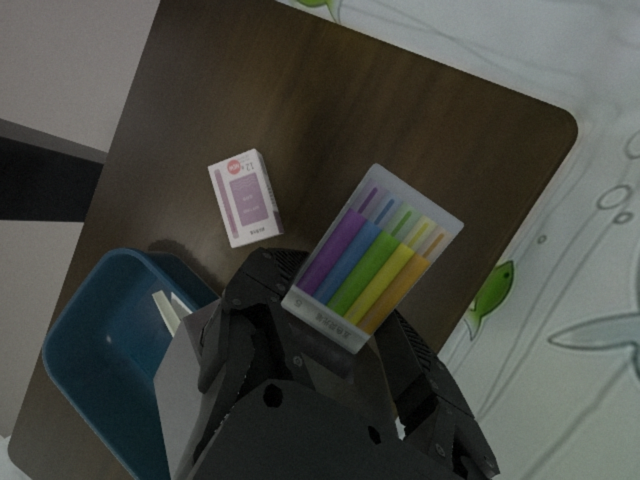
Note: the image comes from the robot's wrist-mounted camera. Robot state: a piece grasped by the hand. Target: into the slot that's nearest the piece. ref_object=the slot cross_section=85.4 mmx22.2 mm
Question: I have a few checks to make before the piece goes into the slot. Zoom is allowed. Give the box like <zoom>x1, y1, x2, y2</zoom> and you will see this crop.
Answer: <zoom>180, 120, 490, 430</zoom>
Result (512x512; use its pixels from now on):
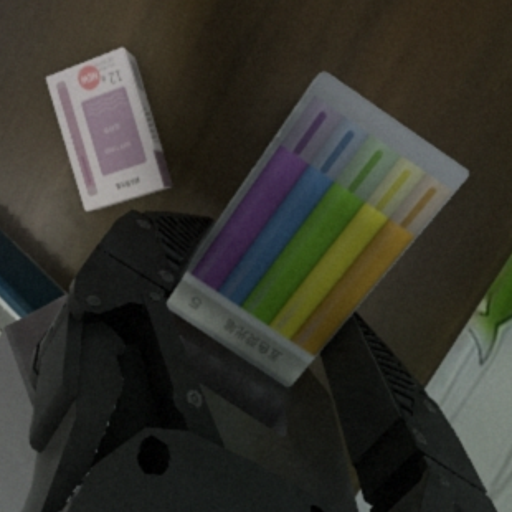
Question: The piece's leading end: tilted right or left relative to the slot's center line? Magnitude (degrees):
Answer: 6.1 deg left
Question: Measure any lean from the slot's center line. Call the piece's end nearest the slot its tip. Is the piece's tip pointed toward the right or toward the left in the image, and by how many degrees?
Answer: Toward the left, 6.1°
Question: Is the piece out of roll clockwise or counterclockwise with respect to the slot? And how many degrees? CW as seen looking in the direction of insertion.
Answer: 6.6 deg counterclockwise
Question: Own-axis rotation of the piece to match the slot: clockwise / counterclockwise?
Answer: clockwise
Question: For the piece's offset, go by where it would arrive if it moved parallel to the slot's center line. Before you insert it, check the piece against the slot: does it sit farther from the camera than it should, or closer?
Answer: Farther
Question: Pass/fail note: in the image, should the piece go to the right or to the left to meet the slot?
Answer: To the left
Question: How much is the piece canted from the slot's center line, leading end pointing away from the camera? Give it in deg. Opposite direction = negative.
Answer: 2.8
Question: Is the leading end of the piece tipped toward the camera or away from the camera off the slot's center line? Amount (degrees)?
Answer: 2.8 deg away
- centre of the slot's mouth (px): (205, 368)
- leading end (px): (226, 339)
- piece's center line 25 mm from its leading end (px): (253, 304)
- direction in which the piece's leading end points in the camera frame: [-0.55, 0.81, 0.19]
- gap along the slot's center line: 5.5 mm
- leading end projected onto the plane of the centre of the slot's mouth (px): (221, 347)
